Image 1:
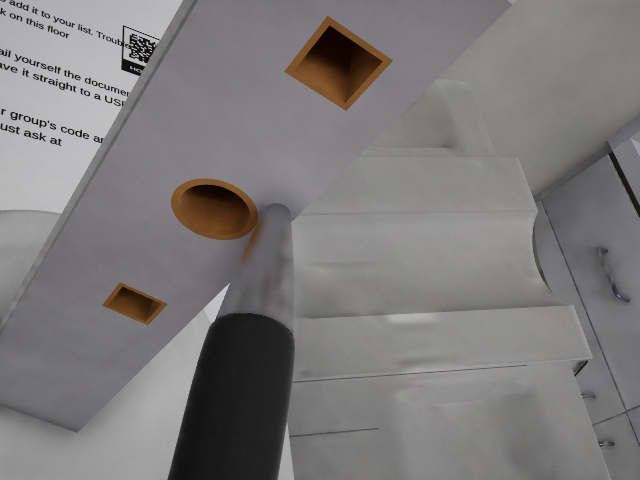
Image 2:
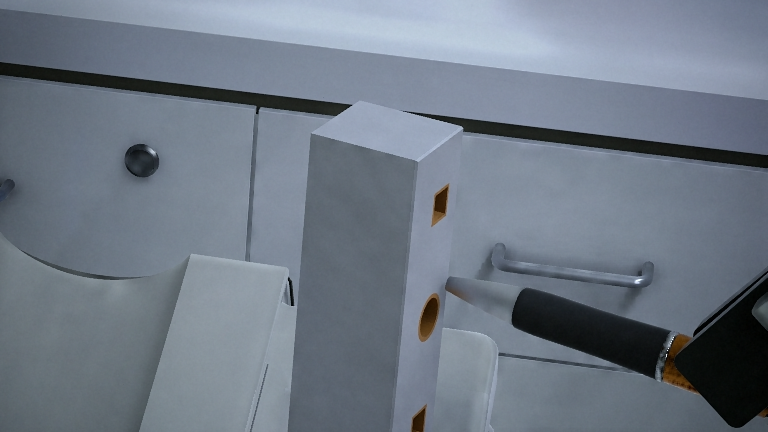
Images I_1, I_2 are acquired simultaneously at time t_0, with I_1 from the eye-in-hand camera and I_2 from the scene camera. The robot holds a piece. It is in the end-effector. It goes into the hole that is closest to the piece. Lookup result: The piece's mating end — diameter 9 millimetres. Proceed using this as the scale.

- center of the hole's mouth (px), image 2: (428, 317)

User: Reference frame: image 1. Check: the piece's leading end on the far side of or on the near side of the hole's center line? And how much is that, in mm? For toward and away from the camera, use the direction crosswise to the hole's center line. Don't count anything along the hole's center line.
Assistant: near side, 4 mm
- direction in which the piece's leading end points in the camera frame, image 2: [-0.90, -0.30, 0.31]
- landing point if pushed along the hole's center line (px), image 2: (442, 281)
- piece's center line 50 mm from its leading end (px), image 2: (646, 349)
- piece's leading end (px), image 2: (448, 283)
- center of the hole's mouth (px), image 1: (214, 210)

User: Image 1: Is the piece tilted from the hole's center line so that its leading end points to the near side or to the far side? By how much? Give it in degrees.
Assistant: near side, 4°
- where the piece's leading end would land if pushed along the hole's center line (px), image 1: (279, 203)
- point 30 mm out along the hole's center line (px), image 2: (546, 351)
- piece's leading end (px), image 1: (277, 211)
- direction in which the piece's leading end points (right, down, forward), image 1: [0.12, -0.79, 0.60]
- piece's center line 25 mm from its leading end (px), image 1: (241, 389)
